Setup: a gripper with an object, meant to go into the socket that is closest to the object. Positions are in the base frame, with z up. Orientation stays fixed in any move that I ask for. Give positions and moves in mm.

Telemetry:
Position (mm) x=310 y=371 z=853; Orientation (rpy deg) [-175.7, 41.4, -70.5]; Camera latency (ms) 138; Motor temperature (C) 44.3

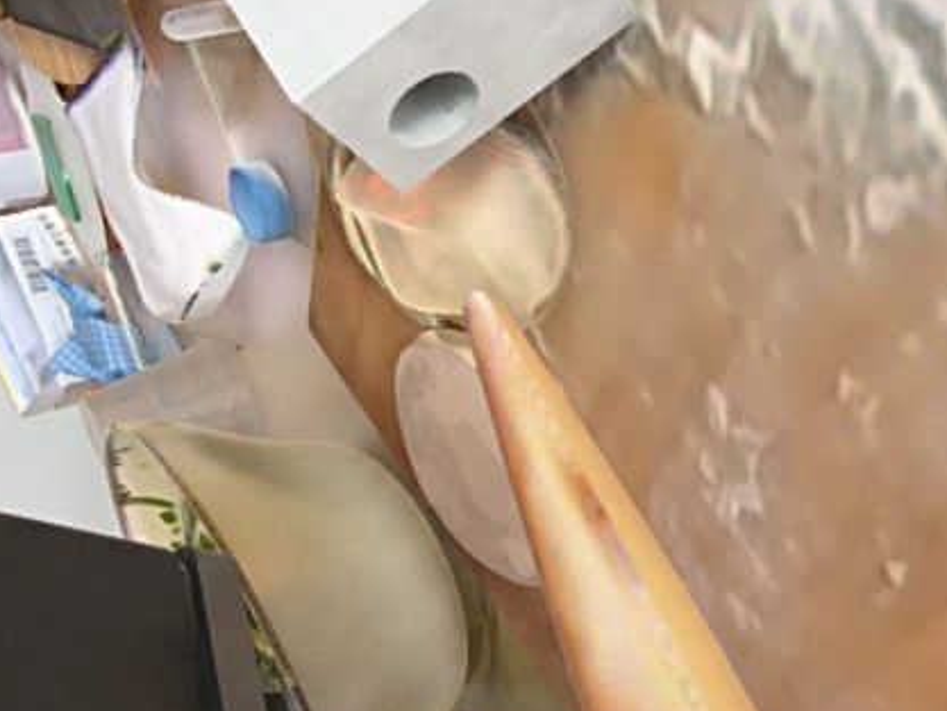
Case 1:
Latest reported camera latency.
138 ms
